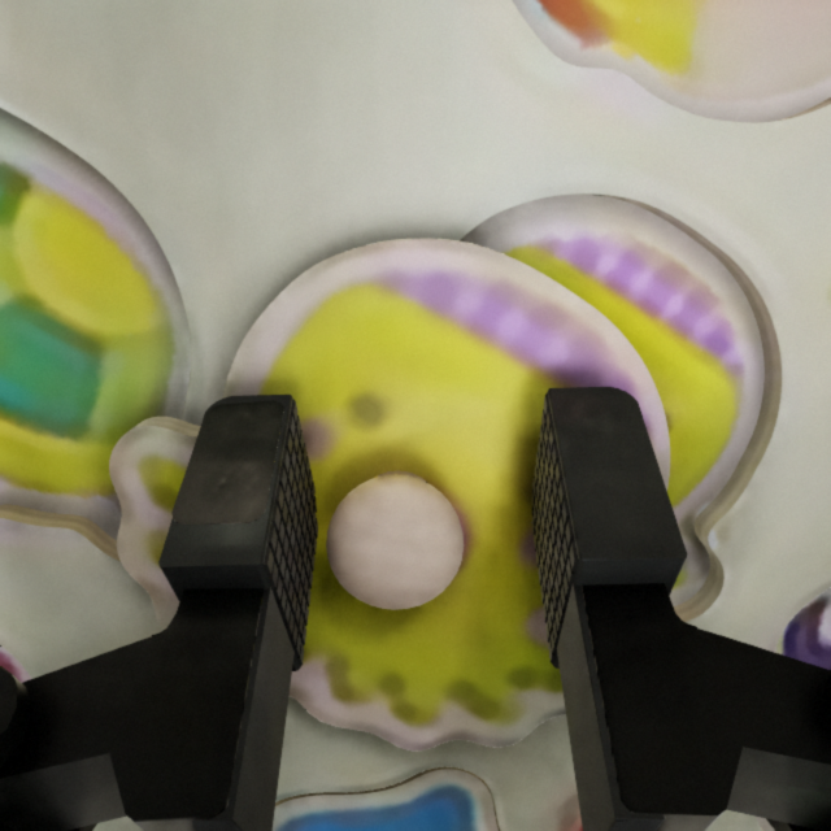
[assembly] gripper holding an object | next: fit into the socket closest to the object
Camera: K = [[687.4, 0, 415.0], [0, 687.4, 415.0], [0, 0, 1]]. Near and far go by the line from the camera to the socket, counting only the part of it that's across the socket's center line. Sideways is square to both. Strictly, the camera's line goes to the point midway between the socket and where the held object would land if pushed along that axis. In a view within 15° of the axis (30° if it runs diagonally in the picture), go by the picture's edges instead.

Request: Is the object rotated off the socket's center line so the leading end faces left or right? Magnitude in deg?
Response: right, 6 degrees
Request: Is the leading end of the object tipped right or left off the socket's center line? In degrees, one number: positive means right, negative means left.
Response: +6
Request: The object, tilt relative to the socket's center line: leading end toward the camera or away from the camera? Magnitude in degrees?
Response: away, 4 degrees
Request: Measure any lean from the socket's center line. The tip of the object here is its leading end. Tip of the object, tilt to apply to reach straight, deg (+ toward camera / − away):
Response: 4°
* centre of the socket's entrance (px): (548, 465)
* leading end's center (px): (398, 520)
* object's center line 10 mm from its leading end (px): (394, 564)
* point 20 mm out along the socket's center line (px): (613, 543)
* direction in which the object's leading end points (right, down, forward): [0.01, -0.28, 0.96]
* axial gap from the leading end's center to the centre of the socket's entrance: 5 mm
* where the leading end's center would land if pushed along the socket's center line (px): (394, 501)
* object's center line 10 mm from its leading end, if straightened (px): (407, 565)
